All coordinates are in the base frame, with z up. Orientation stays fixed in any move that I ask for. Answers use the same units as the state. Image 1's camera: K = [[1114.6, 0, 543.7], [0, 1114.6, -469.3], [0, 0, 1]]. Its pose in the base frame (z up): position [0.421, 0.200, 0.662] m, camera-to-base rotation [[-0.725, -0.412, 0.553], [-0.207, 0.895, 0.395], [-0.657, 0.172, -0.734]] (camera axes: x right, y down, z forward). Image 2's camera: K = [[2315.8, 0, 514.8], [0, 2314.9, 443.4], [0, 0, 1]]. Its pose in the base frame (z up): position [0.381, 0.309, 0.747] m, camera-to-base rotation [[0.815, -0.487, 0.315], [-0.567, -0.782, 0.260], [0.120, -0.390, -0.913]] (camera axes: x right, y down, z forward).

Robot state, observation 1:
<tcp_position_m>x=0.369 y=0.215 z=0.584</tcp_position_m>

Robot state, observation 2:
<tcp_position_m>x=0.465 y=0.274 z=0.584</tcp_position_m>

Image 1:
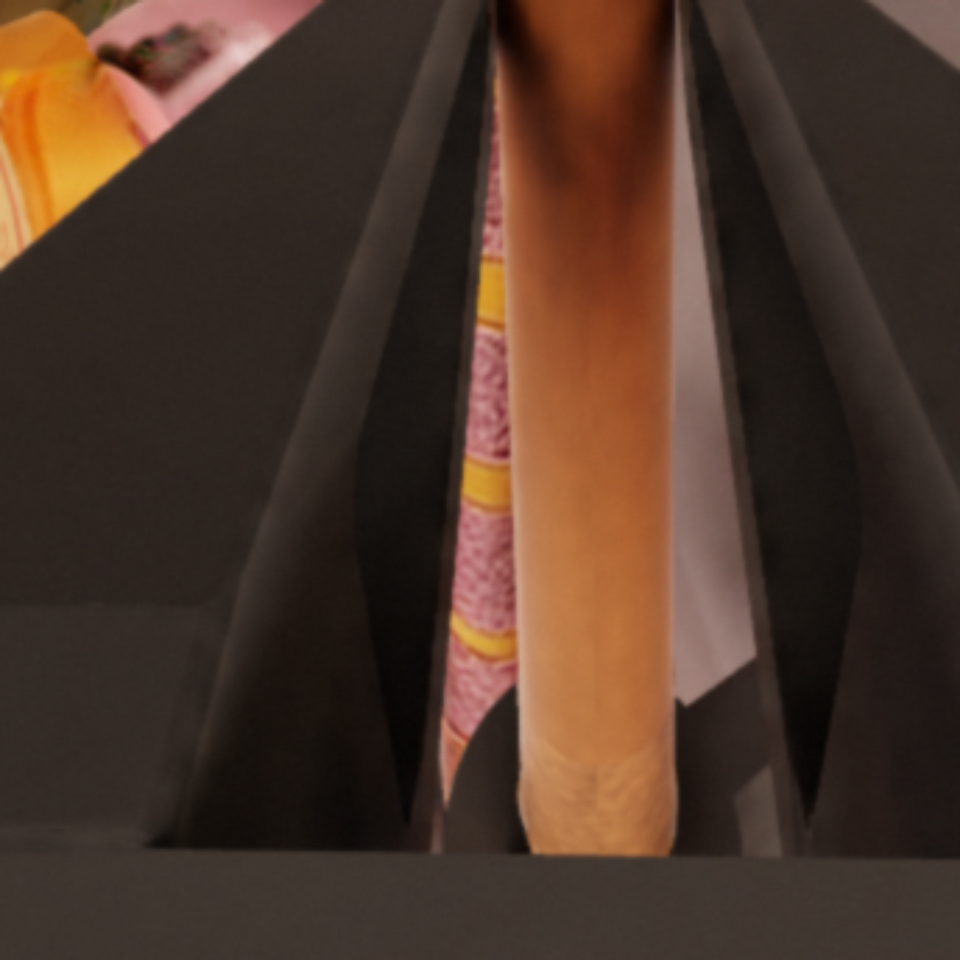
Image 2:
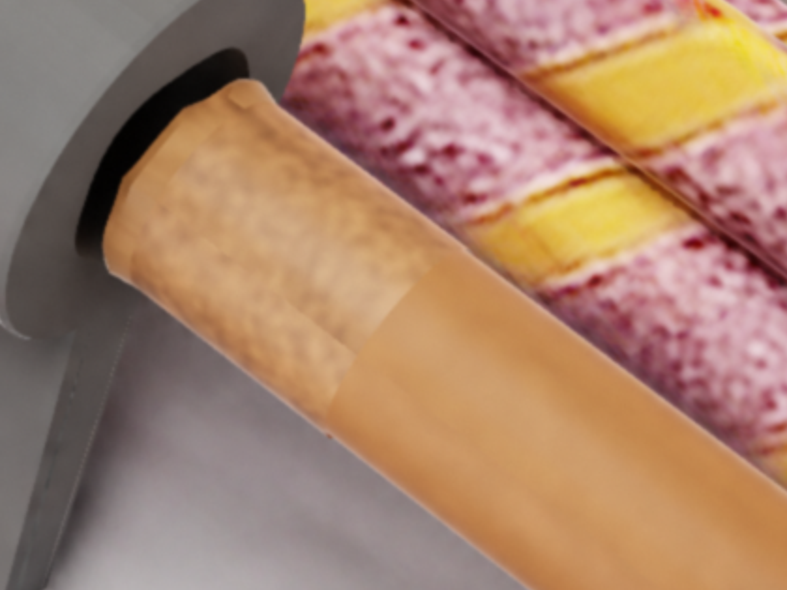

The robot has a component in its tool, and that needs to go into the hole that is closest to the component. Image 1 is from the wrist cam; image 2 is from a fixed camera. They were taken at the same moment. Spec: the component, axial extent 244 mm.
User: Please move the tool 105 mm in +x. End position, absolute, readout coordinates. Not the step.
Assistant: x=0.570 y=0.274 z=0.584
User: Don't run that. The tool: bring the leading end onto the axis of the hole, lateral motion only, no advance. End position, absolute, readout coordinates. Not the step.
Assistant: x=0.464 y=0.274 z=0.586
